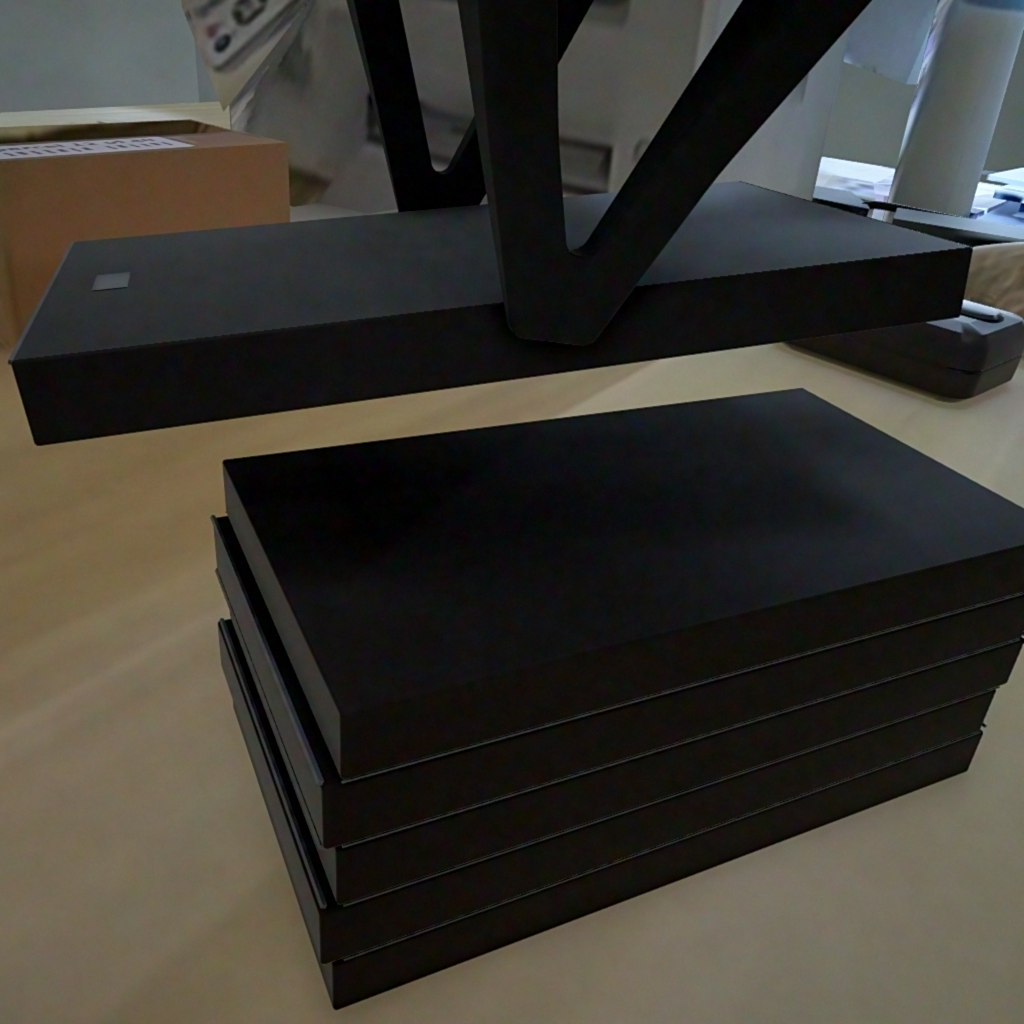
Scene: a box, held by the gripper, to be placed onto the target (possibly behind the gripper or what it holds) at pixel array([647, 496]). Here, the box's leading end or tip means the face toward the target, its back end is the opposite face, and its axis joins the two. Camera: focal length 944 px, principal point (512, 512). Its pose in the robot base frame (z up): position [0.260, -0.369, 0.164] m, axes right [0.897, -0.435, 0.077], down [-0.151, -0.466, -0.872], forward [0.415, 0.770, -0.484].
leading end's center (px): (486, 309)
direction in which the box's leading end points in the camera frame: [0.04, 0.88, 0.47]
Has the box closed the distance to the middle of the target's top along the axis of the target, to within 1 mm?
no
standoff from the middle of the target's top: 35.0 mm
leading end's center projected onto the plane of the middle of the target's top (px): (476, 459)
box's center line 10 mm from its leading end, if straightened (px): (489, 261)
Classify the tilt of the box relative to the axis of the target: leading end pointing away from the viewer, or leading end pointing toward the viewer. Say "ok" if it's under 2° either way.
ok
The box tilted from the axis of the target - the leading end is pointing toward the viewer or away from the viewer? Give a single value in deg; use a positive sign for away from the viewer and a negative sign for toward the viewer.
-0.5
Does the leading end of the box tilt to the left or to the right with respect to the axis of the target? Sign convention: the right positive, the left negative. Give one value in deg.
6.6
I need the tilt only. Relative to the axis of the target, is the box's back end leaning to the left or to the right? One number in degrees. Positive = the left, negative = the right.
6.6
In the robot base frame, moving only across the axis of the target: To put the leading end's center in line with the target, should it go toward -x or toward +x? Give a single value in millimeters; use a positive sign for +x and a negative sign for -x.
28.7
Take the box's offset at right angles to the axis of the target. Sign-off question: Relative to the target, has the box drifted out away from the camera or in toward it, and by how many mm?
Out away from the camera, 8.6 mm
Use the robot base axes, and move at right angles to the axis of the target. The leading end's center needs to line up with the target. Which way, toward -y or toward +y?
-y
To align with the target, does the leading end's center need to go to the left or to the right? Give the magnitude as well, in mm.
38.8 mm right
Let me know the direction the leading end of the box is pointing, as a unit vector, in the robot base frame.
[0.09, -0.07, -0.99]
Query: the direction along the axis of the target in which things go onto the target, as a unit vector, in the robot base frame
[0.00, 0.00, -1.00]
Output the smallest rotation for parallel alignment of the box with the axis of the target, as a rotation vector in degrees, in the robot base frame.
[4, 5, 0]
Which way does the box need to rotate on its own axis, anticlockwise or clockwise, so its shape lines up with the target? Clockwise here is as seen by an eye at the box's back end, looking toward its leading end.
anticlockwise
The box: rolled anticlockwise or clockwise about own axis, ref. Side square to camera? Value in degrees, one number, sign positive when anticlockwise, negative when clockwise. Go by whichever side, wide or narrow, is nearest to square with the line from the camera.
14.8
